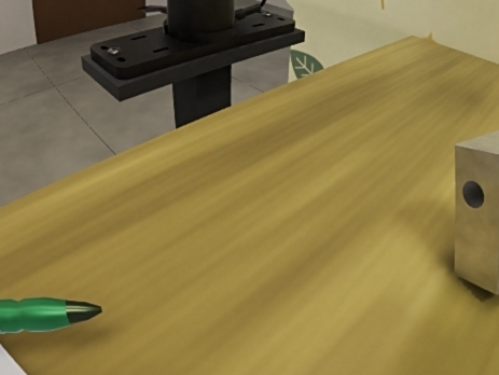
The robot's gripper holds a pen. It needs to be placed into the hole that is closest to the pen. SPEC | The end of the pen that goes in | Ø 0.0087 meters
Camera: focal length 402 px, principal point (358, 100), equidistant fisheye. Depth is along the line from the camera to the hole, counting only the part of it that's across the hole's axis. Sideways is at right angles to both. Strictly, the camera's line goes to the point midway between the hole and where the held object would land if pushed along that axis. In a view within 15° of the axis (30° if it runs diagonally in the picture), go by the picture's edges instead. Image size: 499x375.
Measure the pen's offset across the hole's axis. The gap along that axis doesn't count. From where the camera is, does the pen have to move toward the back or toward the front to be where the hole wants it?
front

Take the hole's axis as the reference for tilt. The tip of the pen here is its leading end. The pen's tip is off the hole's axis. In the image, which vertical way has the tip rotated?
Down
